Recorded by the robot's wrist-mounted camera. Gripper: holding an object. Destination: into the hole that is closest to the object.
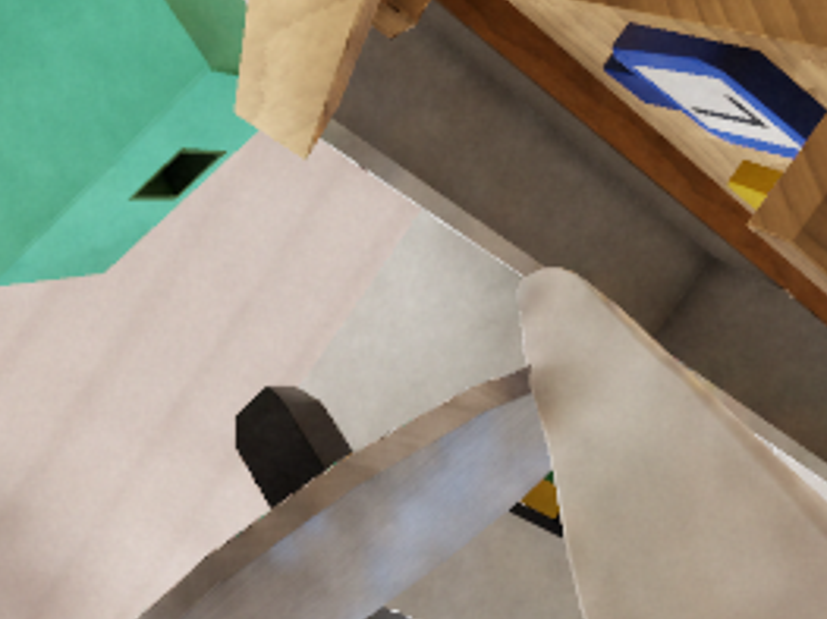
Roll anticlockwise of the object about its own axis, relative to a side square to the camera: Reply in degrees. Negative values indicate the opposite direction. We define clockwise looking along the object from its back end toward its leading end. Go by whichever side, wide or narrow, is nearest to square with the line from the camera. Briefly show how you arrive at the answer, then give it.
Across its leading end, its midline runs from (245, 418) to (283, 381)
Square to the camera, that would run from (239, 416) to (288, 384)
So it's rolled about 29° anticlockwise
So: 29
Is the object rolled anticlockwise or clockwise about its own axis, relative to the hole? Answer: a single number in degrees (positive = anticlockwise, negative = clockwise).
-3
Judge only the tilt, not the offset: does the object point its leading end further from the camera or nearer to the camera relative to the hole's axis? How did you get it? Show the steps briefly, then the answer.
If it were straight, the object would be seen about 83° from end-on
It's seen about 70° from end-on
Its back end leans 83 - 70 = 13° nearer to the camera, so its leading end points further from the camera
So: further
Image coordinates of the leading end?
(264, 400)
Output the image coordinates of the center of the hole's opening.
(178, 175)
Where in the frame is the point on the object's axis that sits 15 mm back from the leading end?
(321, 492)
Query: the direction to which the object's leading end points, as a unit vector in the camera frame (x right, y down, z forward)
[-0.51, -0.70, 0.50]
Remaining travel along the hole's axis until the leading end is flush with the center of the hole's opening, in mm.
35.4 mm
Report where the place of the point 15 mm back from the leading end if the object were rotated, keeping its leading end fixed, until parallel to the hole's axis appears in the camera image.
(322, 495)
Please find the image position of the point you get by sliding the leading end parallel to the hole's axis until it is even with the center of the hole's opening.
(140, 198)
